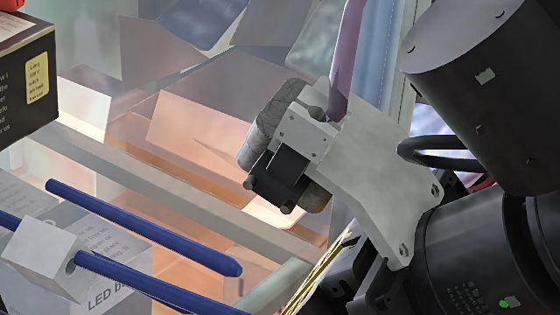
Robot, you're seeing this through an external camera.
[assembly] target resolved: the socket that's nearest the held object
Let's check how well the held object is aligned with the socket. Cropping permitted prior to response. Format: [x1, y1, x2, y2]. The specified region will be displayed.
[50, 210, 150, 310]
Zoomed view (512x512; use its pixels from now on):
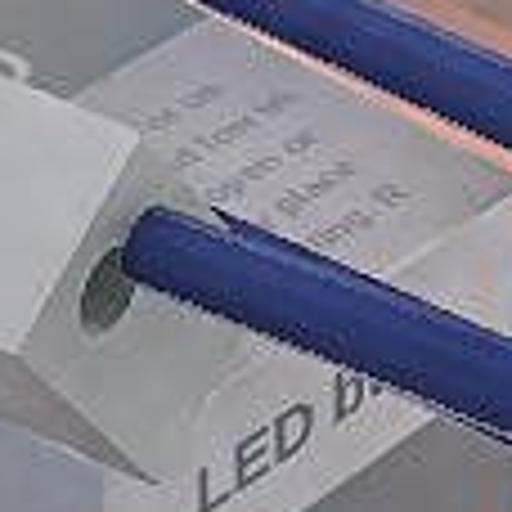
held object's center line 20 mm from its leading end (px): (325, 315)
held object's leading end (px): (144, 243)
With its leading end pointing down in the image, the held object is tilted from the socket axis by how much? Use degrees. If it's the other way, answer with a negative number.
1.3
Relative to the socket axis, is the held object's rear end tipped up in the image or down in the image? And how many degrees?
up, 1.3 degrees
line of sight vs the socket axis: 60.4 degrees
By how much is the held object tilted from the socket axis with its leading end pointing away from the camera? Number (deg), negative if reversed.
-4.1
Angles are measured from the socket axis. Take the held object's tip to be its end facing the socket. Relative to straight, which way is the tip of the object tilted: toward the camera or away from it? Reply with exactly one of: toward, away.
toward
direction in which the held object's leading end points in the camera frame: [-0.90, -0.31, 0.30]
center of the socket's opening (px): (109, 290)
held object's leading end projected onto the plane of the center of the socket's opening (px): (125, 235)
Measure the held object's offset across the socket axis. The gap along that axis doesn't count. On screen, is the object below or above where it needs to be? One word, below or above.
above
